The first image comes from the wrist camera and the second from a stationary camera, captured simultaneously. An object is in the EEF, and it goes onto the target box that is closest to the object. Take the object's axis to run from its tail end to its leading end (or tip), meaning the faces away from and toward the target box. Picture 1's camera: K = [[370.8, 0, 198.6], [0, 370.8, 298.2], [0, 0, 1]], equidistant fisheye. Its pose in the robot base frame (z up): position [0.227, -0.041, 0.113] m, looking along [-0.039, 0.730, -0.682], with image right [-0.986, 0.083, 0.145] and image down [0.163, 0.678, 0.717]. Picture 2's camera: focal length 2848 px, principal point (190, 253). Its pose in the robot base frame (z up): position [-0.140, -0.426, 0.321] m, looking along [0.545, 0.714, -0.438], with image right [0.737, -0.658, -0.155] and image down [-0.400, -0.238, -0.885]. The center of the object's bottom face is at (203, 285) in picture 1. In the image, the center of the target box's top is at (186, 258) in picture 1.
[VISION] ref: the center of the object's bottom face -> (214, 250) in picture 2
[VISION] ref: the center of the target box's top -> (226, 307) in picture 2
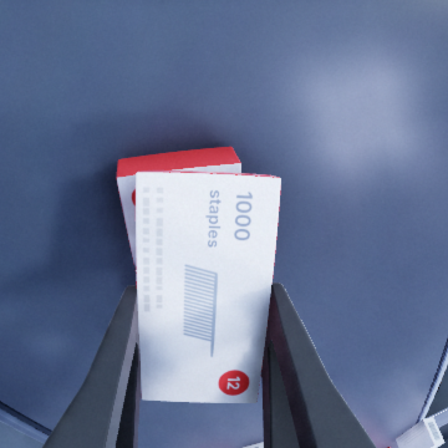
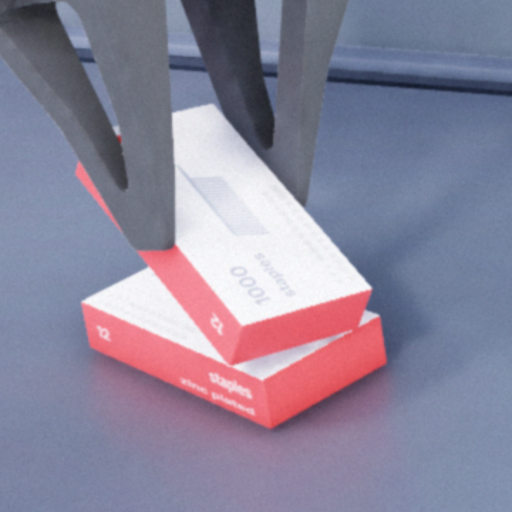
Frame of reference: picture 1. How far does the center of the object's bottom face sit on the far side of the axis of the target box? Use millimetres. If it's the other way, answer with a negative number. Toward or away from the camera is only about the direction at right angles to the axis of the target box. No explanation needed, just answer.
-2.9
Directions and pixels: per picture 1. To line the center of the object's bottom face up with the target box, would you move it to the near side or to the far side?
Far side
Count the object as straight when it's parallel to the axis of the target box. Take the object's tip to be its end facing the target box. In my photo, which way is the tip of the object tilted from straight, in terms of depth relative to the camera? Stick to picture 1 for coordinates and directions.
Away from the camera
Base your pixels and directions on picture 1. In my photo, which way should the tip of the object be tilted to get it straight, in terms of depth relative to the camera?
Toward the camera
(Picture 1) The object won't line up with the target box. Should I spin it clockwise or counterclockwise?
Spin it 6° counterclockwise.
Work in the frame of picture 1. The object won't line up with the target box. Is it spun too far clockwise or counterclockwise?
It's spun 6° too far clockwise.
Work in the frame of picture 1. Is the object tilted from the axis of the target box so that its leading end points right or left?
Right
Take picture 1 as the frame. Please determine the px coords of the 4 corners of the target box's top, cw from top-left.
(114, 176), (243, 161), (237, 316), (147, 329)
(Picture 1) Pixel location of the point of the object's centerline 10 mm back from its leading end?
(203, 297)
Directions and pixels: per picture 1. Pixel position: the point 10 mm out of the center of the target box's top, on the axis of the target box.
(190, 278)
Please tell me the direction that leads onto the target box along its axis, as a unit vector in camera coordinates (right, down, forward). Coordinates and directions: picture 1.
[-0.15, -0.72, 0.68]
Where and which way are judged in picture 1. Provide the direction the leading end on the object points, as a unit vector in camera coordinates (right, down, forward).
[0.00, -0.37, 0.93]
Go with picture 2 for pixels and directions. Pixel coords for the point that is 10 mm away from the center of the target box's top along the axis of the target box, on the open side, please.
(220, 269)
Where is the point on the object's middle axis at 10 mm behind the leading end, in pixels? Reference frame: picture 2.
(224, 218)
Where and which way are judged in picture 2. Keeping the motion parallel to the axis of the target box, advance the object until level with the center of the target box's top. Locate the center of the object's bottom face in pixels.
(225, 316)
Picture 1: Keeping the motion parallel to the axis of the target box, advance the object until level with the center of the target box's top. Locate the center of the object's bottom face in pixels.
(195, 250)
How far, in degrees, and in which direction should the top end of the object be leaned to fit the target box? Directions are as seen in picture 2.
20° to the left
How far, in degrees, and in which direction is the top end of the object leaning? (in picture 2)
20° to the right
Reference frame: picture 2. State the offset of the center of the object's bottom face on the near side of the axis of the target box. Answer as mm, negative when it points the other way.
4.4
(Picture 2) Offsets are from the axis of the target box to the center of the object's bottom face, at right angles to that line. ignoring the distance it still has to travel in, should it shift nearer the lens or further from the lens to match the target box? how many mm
further from the lens, 4.4 mm
